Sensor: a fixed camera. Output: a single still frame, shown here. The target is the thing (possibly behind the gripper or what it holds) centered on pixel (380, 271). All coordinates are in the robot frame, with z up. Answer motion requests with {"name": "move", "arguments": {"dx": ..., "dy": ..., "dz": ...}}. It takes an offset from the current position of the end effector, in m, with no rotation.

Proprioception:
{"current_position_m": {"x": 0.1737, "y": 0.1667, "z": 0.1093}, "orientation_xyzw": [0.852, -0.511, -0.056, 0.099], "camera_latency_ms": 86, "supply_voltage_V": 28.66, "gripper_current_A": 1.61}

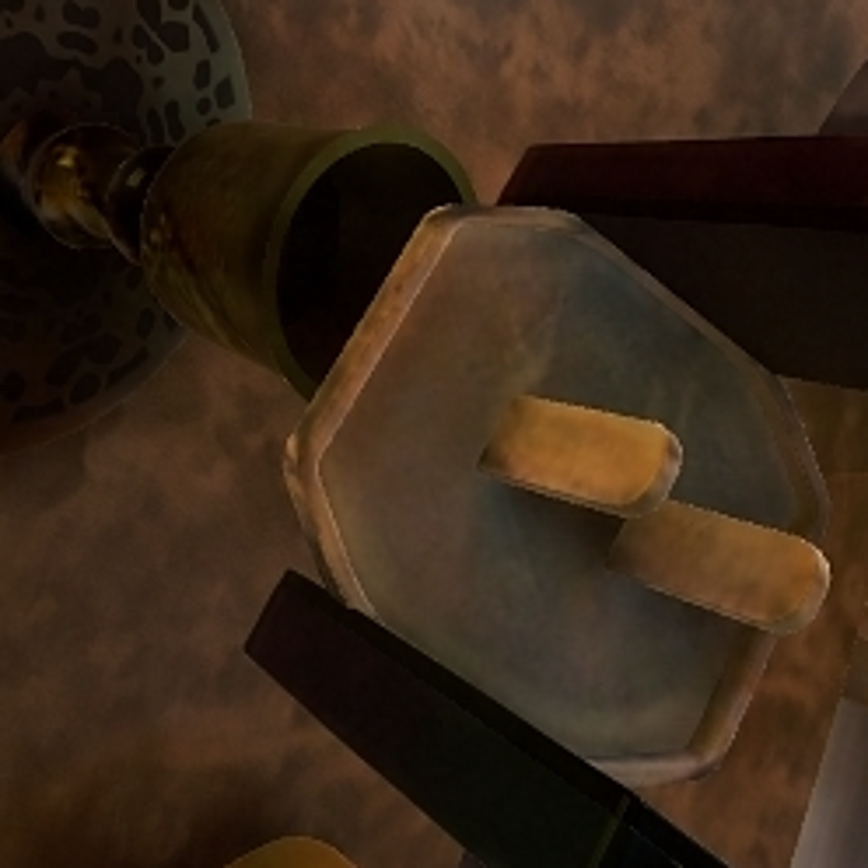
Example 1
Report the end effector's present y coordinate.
0.1667 m
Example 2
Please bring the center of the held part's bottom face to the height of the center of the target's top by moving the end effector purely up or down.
{"name": "move", "arguments": {"dx": 0.0000, "dy": 0.0000, "dz": -0.0301}}
